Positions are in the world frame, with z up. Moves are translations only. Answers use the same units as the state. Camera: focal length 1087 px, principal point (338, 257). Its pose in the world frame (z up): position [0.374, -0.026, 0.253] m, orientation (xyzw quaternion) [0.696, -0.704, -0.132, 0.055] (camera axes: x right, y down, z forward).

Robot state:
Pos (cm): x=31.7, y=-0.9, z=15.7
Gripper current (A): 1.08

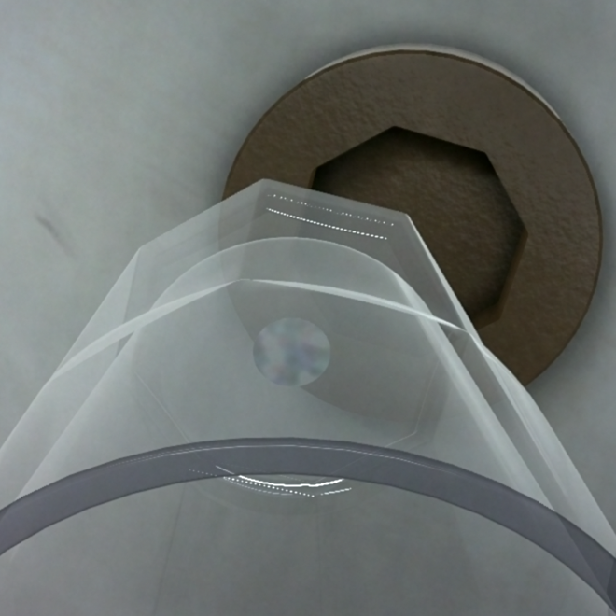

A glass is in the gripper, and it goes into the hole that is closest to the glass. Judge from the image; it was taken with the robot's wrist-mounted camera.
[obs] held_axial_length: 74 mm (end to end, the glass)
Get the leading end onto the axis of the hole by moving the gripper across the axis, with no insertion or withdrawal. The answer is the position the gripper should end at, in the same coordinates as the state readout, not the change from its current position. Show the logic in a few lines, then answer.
Now at x=31.7, y=-0.9, z=15.7
Move by x=-1.0, y=-1.1, z=0.0
x: 31.7 - 1.0 = 30.7
y: -0.9 - 1.1 = -2.0
z: 15.7 + 0.0 = 15.7
So: x=30.7, y=-2.0, z=15.7

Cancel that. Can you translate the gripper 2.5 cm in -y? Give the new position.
x=31.7, y=-3.4, z=15.7

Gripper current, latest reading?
1.08 A
